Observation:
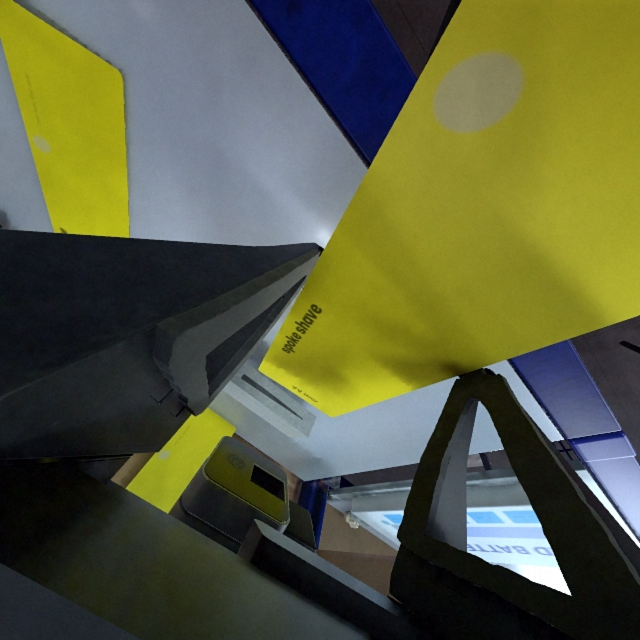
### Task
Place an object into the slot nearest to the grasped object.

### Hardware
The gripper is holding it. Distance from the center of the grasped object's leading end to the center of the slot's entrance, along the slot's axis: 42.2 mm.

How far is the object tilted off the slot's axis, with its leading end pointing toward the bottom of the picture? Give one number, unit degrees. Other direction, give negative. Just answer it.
8.7

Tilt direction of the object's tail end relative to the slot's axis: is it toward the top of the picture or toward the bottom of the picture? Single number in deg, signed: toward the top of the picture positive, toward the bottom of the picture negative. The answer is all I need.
8.7

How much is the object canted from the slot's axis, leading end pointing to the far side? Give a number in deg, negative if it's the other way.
11.2

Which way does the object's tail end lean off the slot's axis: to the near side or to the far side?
Near side

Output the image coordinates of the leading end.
(295, 393)

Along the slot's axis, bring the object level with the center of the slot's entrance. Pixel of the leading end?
(273, 398)

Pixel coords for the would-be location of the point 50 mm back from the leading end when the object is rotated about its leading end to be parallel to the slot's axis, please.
(333, 385)
